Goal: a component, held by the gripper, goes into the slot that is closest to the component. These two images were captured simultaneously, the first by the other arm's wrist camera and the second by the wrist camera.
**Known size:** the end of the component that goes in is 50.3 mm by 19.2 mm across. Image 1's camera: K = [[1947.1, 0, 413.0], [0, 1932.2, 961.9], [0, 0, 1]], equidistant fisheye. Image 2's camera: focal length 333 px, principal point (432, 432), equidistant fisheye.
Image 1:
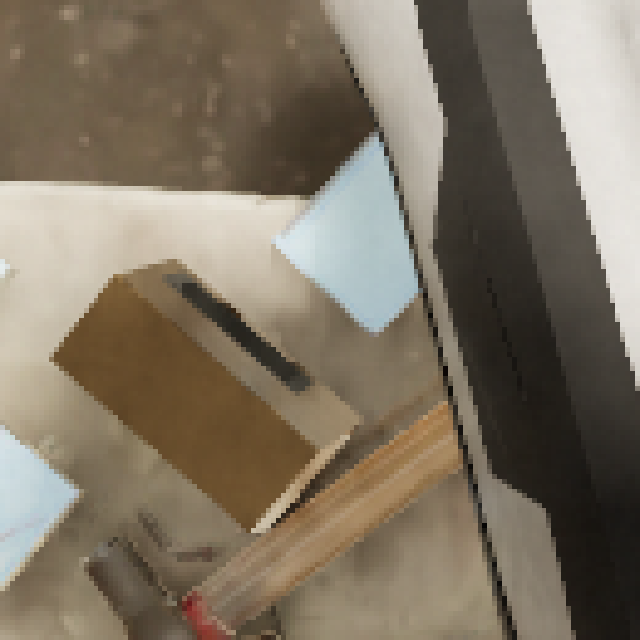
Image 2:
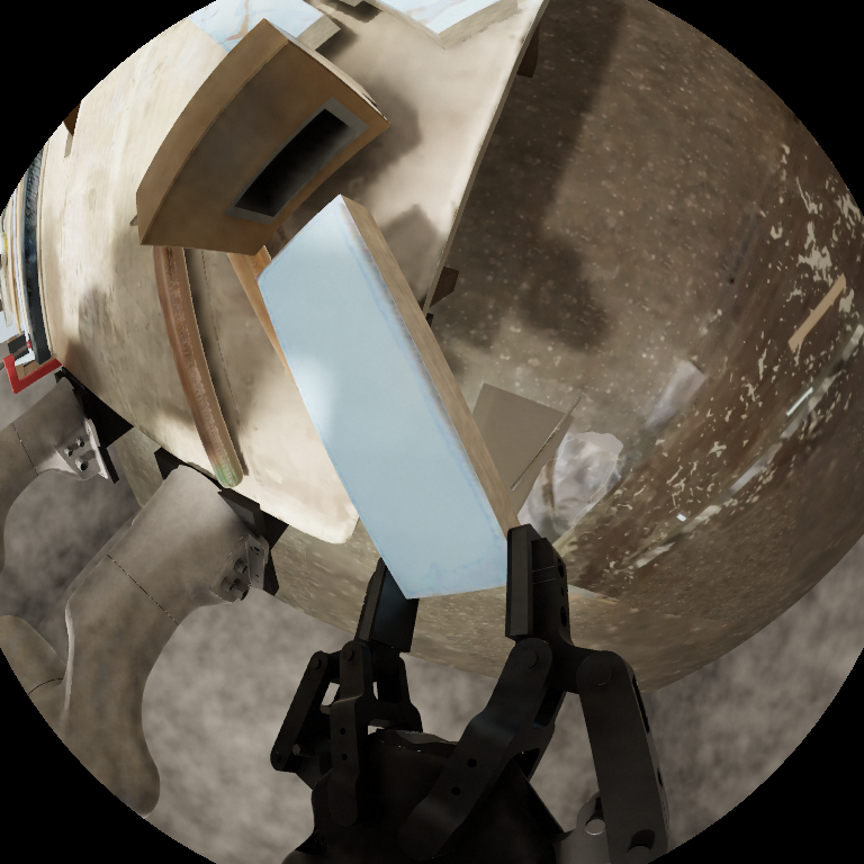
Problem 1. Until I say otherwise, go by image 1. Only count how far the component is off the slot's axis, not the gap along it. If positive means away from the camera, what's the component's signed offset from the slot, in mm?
+5.5 mm
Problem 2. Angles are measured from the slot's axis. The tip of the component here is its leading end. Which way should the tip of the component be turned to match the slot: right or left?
Right
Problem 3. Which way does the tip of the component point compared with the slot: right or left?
Left
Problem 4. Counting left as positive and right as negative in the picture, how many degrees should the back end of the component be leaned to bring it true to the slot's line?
2.7°
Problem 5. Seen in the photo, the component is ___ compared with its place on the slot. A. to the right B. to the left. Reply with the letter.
A
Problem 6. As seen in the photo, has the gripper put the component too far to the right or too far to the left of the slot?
It has put it too far to the right.
